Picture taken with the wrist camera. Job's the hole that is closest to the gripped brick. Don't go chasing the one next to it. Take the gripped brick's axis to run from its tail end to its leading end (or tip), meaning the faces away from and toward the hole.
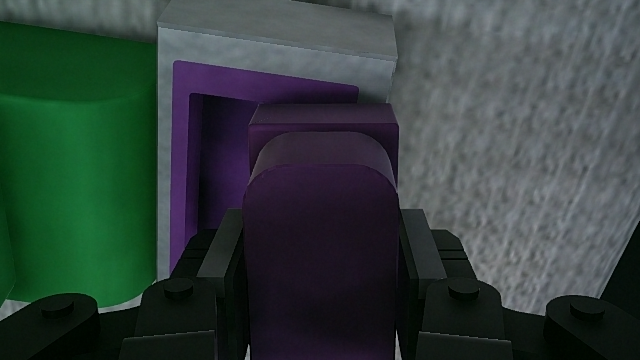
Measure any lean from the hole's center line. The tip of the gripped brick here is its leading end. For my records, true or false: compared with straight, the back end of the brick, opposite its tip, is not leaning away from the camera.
True
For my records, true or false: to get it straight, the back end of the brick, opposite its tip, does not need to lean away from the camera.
False
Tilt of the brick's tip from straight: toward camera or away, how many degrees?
Away, 14°
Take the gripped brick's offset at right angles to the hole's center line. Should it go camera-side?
No.
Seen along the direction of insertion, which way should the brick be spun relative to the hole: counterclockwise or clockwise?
It should be spun clockwise.
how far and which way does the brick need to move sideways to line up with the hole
18.6 mm left
